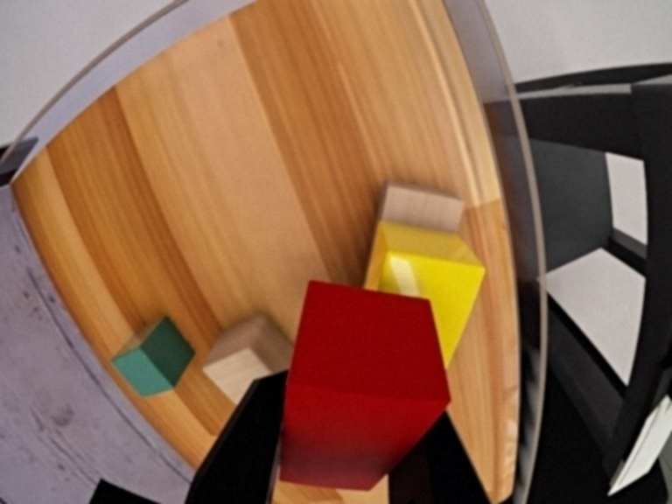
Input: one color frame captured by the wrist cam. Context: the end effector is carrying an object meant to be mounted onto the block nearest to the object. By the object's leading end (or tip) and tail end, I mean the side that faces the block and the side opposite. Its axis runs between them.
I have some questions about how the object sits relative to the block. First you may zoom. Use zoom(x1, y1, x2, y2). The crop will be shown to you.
zoom(200, 134, 570, 504)
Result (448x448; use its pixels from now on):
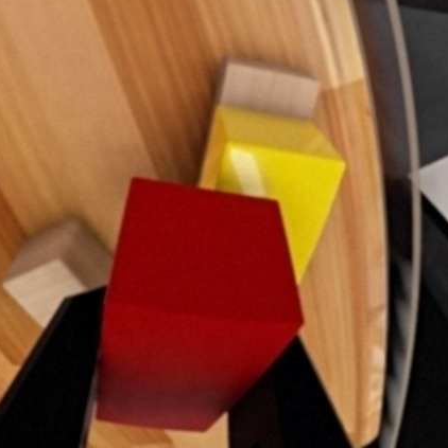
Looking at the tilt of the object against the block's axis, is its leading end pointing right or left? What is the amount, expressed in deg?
right, 2.2°
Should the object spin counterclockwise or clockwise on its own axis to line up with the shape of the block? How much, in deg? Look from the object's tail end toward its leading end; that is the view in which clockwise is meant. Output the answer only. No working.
counterclockwise, 1.4°
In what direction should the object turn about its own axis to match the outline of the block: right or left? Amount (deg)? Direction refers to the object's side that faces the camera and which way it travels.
left, 1.4°
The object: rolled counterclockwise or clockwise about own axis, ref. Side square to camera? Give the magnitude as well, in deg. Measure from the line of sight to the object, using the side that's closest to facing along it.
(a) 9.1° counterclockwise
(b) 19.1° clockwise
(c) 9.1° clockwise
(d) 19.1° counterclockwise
c
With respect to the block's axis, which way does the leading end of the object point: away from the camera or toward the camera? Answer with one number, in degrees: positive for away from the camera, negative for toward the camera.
-10.9
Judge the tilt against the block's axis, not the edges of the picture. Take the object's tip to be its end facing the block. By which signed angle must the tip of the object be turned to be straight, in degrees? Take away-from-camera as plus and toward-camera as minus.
+10.9°
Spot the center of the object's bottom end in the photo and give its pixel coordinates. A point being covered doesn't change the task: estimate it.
(178, 282)
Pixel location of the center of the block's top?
(255, 261)
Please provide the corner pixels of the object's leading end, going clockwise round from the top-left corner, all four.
(130, 175), (281, 200), (208, 344), (109, 331)
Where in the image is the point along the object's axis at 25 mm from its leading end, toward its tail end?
(173, 376)
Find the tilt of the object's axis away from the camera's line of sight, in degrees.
53.0°
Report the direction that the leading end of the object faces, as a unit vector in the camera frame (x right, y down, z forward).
[0.07, -0.54, 0.84]
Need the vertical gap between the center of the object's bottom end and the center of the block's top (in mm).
8 mm
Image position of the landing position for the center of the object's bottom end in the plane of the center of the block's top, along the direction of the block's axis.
(179, 261)
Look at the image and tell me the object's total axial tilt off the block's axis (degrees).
11.2°
